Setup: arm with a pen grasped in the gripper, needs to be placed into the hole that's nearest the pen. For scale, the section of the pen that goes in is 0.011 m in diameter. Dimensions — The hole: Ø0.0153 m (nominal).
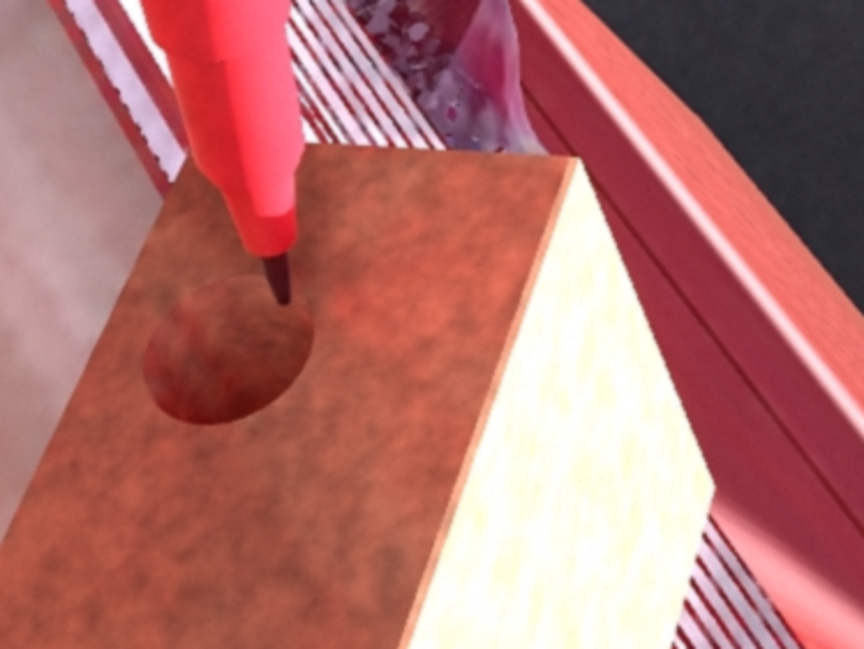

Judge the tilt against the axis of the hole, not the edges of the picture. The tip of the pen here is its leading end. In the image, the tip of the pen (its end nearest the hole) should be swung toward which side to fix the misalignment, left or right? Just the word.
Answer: right

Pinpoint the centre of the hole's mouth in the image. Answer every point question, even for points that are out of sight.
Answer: [227, 348]

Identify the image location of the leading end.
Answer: [285, 305]

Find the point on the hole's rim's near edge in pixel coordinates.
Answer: [262, 409]

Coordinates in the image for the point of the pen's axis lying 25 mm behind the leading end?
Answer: [234, 79]

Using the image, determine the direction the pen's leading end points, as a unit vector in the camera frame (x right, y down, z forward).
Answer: [0.22, 0.77, 0.60]

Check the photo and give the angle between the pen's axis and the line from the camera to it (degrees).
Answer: 44.1 degrees

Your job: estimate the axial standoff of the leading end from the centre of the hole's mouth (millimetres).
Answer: 1.2 mm

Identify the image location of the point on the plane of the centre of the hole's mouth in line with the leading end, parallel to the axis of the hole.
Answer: [290, 314]

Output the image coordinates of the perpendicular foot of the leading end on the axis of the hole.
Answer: [222, 339]

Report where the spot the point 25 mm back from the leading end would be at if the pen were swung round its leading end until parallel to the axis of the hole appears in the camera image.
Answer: [171, 107]

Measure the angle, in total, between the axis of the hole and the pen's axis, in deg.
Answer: 12.0 degrees
